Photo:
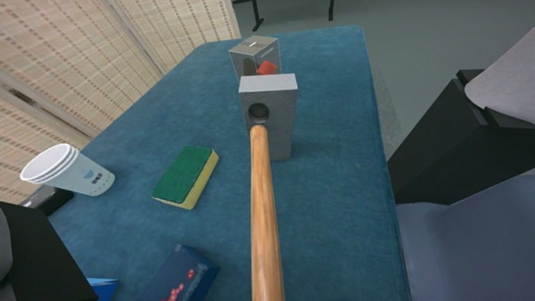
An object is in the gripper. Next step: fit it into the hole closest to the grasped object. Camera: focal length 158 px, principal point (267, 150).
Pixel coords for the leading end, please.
(258, 132)
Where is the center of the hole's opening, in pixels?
(258, 113)
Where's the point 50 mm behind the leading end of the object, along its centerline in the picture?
(260, 164)
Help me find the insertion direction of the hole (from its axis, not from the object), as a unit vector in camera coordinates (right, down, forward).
[-0.01, -0.80, 0.60]
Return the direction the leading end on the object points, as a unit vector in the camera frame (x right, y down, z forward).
[-0.08, -0.74, 0.67]
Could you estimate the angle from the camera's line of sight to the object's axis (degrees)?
41°
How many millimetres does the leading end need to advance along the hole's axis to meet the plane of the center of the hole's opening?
22 mm
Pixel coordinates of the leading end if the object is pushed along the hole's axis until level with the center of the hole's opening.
(259, 120)
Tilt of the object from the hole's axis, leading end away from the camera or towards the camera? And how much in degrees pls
away, 5°
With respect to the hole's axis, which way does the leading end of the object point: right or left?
left
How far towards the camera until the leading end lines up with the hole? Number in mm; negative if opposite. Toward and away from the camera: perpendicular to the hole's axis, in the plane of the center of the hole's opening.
11
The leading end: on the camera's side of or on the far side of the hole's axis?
far side
